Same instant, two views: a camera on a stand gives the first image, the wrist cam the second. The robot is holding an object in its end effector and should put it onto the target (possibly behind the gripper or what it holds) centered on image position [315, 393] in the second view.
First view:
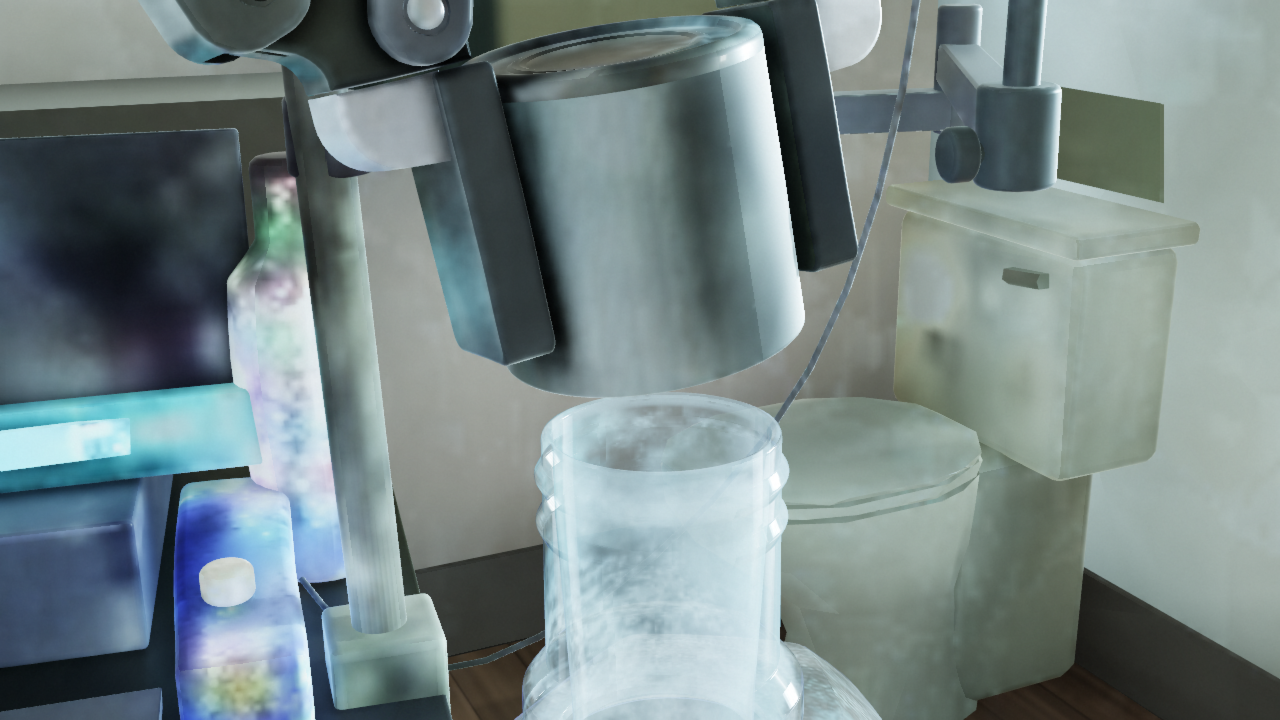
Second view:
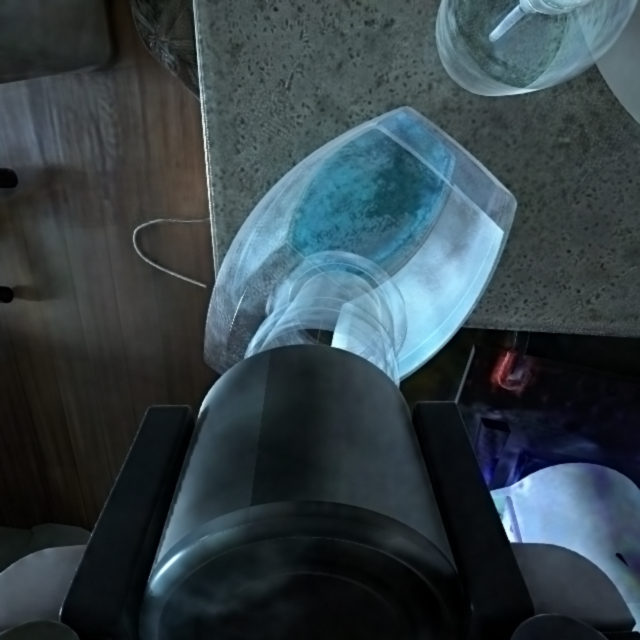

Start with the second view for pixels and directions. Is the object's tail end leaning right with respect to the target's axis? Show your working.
Leading end at [305, 437]
30 mm back along its center line: [304, 564]
If it were straight, that would be at [271, 562]
The difference has a component of 31.8 px right
At about 6.93 px/mm, that's 31.8 / 6.93 = 4.6 mm
Its tail end leans asin(4.6 / 30) = 9° that way, so its leading end points left
Final answer: Yes
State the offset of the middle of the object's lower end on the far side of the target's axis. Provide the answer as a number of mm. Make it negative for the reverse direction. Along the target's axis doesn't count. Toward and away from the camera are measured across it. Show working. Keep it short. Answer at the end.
The second view: leading end at [305, 437], target at [315, 393]
The first view: leading end at [654, 338], target at [661, 428]
Let g be the gap along the axis, d the offset away from the second view's camera, and s the offset to the right in the second view
s ≈ 0.3 mm
In the second view it looks 9.0 mm out along the axis: 0.53 g + 0.85 d = 9.0
In the first view it looks 12.9 mm out along the axis: 0.94 g + 0.34 d - 0.08 s = 12.9
Solving: g = 12.8 mm, d = 2.6 mm
Final answer: 2.6
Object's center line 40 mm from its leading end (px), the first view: [610, 58]
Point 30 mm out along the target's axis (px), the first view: [660, 223]
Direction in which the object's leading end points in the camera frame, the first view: [0.15, 0.92, 0.36]
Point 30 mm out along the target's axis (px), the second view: [290, 486]
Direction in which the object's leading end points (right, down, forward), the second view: [-0.02, -0.38, 0.92]
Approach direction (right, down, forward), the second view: [0.13, -0.38, 0.92]
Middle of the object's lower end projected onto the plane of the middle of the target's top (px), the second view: [314, 403]
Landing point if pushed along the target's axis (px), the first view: [655, 422]
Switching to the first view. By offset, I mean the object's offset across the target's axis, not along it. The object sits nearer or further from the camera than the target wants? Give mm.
Further, 2.5 mm.
